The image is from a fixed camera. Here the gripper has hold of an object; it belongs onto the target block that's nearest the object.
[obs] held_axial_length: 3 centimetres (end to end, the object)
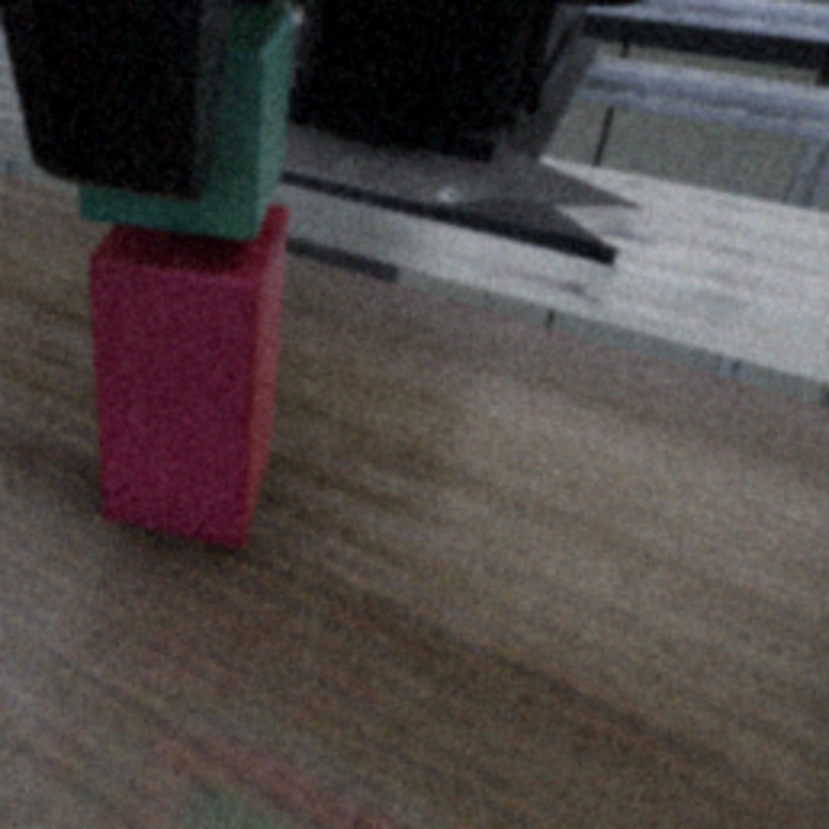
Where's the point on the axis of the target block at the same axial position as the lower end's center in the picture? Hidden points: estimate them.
(194, 199)

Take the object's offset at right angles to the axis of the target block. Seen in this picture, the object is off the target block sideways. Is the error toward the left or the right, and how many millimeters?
Toward the left, 1.3 mm

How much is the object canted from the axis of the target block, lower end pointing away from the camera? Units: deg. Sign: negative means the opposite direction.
1

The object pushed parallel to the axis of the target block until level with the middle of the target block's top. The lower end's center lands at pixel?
(187, 222)

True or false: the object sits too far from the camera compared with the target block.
True

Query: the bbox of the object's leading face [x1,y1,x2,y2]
[78, 152, 284, 244]

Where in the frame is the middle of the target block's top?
(194, 228)

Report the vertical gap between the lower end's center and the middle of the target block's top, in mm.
5.7
